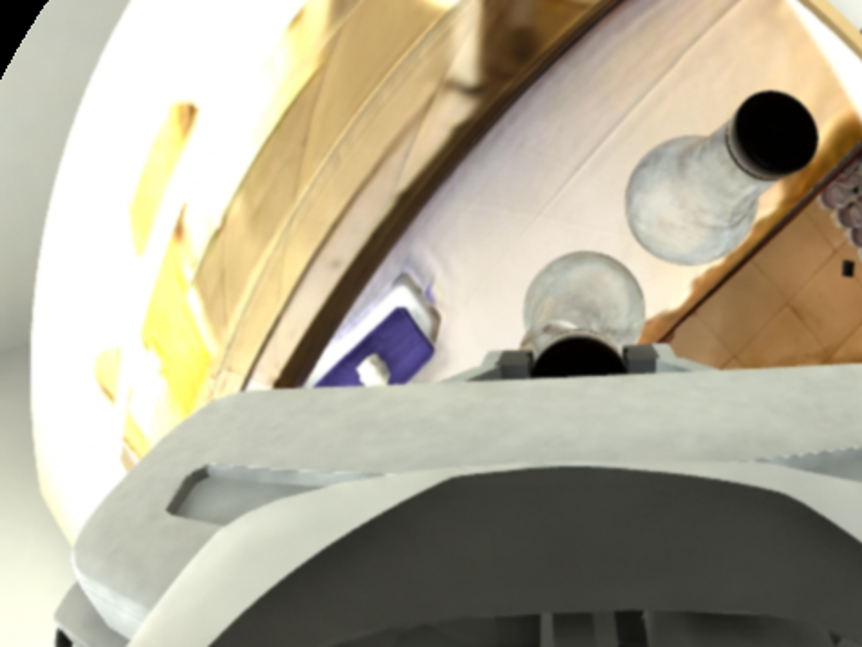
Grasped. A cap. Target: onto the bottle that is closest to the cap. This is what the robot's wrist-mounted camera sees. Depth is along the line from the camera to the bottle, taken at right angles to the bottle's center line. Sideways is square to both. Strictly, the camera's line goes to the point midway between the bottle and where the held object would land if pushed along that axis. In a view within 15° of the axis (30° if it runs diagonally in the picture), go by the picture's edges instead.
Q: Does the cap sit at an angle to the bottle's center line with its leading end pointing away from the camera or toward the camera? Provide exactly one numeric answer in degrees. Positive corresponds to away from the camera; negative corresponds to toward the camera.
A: 2
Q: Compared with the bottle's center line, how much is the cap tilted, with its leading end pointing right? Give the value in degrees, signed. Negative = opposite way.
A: -5
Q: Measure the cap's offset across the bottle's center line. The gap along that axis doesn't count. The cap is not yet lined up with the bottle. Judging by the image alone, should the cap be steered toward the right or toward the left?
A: Toward the left
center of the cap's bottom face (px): (579, 373)
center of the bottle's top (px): (550, 364)
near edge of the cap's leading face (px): (599, 332)
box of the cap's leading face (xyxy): [533, 328, 624, 416]
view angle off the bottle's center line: 16°
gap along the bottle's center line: 5.3 mm
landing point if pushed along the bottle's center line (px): (580, 369)
